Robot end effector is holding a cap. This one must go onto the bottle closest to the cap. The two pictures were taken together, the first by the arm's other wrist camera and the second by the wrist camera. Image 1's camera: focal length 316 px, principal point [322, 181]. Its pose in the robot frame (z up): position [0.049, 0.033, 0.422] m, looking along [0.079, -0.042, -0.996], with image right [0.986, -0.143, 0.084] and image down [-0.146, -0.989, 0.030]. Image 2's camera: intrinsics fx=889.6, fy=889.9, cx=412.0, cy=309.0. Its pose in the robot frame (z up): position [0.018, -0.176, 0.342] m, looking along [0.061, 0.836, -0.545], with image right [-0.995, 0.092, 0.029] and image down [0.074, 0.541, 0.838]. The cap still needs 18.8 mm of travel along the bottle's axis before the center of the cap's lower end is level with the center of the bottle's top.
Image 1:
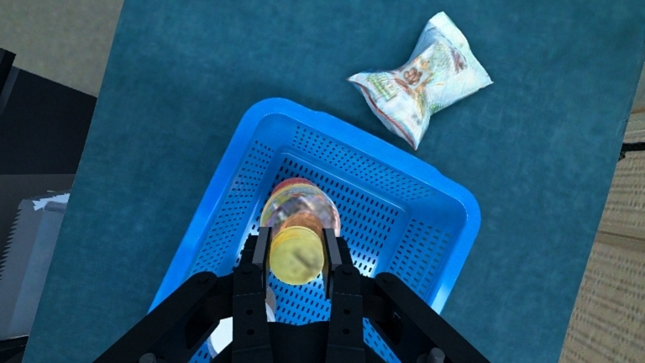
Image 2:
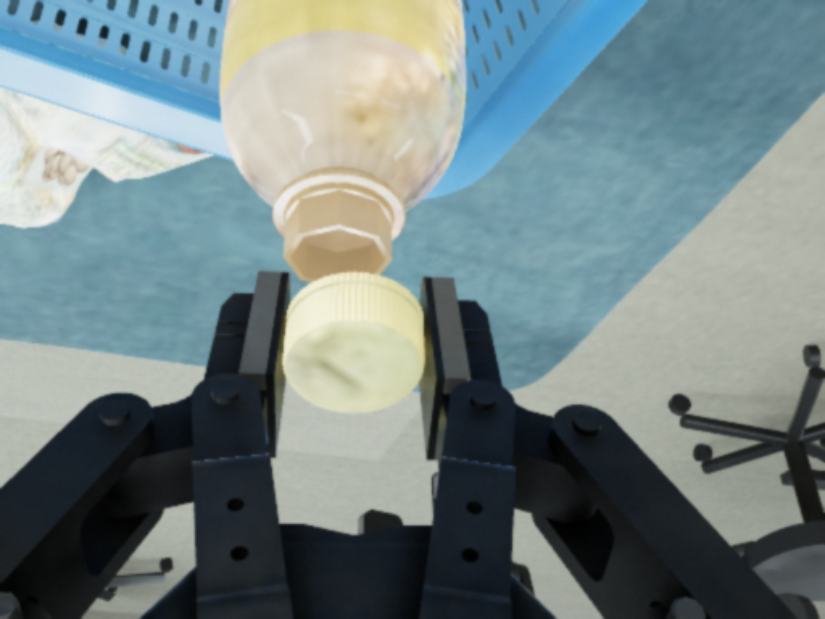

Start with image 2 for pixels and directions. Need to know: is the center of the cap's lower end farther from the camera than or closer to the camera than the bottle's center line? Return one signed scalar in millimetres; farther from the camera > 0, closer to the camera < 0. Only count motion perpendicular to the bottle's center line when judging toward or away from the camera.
-1.8

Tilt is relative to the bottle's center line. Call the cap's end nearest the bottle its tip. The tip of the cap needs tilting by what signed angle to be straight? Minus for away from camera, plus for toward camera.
+14°

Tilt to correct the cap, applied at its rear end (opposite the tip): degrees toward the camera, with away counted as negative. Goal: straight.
-14°
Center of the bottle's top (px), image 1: [302, 239]
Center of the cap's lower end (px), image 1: [296, 249]
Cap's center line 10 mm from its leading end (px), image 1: [296, 258]
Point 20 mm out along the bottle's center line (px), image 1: [303, 247]
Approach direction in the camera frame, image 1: [-0.08, -0.03, 1.00]
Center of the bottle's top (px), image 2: [337, 258]
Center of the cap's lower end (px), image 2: [355, 323]
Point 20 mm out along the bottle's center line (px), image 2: [336, 332]
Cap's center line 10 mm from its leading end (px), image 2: [354, 356]
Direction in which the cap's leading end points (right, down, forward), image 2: [-0.04, -0.69, 0.73]
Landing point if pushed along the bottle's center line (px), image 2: [355, 254]
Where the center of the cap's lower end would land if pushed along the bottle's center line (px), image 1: [296, 242]
